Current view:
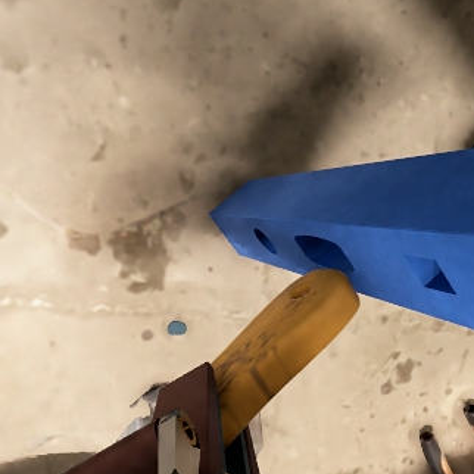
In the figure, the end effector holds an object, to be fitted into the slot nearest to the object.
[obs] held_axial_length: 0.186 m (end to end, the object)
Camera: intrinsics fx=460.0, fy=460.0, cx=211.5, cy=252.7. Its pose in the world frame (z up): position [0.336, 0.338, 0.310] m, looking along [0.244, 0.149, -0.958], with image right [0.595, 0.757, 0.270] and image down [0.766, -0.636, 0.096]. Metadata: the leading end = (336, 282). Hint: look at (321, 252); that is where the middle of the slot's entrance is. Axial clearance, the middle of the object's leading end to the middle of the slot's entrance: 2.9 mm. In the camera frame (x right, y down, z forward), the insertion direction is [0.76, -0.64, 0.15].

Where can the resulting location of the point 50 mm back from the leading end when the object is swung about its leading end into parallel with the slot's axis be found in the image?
(246, 363)
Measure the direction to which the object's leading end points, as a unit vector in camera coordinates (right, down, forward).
[0.70, -0.58, 0.42]
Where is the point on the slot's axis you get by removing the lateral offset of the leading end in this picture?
(316, 257)
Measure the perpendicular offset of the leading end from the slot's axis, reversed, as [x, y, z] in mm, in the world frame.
[-13.5, 0.0, -1.4]
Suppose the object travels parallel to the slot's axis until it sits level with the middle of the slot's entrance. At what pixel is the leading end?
(341, 277)
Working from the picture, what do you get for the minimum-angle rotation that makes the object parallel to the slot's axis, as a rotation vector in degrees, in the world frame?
[15, 0, 5]
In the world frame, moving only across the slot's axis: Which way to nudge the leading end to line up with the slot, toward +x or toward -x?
-x
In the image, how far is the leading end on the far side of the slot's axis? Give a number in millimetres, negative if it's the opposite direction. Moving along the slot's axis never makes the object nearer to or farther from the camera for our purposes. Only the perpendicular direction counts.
4.5
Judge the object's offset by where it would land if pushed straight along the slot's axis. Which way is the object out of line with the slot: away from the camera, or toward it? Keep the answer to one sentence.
It is out of line away from the camera.
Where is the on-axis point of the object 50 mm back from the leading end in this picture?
(256, 363)
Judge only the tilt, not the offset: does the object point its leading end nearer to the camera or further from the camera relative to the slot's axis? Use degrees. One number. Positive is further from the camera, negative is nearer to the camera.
16
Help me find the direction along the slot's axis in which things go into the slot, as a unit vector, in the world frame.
[0.00, 1.00, 0.00]
